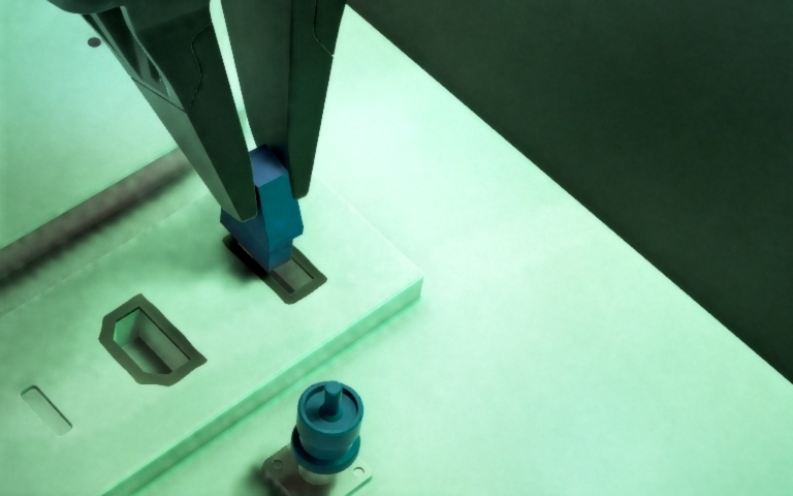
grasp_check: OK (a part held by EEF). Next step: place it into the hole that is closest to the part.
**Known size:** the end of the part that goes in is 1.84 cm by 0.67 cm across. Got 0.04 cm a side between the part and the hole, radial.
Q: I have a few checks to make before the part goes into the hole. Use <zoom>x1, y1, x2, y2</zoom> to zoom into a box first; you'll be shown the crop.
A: <zoom>150, 100, 340, 290</zoom>
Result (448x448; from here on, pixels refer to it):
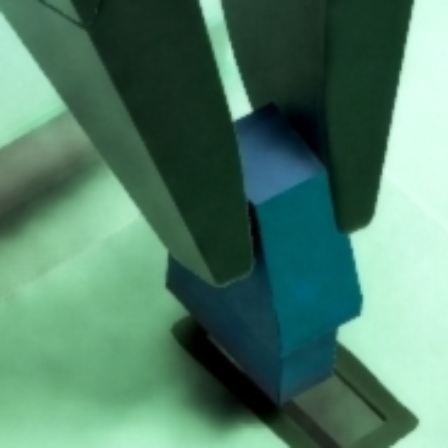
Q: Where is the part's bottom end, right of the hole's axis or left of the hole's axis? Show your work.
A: Leading end at (248, 331), hole at (295, 376)
Gap along the axis ≈ 3.1 mm
Pushed straight in, it lands at (247, 351)
Its miss has a component of 49.6 px left
Scale that way ≈ 10.32 px/mm
Offset = 49.6 / 10.32 = 4.8 mm
Answer: left
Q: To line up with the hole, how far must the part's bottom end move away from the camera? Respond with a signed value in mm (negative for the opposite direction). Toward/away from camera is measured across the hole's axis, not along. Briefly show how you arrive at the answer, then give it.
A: Leading end at (248, 331), hole at (295, 376)
Gap along the axis ≈ 3.1 mm
Pushed straight in, it lands at (247, 351)
Its miss has a component of 21.1 px away from the camera
Scale that way ≈ 8.09 px/mm
Offset = 21.1 / 8.09 = 2.6 mm
Answer: -2.6
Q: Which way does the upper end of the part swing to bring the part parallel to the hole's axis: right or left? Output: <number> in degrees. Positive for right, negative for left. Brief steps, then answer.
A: Leading end at (248, 331)
20 mm back along its center line: (258, 194)
If it were straight, that would be at (258, 197)
The difference has a component of 0.3 px right
At about 10.77 px/mm, that's 0.3 / 10.77 = 0.0 mm
Its upper end leans asin(0.0 / 20) = 0° that way
Answer: 0
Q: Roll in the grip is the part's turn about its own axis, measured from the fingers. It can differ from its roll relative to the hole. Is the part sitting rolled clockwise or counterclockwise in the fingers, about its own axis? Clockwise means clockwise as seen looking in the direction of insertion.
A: counterclockwise
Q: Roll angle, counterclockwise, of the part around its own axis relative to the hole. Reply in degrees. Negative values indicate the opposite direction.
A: -3
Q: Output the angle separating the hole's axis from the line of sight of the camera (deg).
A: 38°
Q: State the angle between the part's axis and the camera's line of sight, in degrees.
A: 40°
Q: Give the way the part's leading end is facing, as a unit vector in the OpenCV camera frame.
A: [-0.11, 0.64, 0.76]
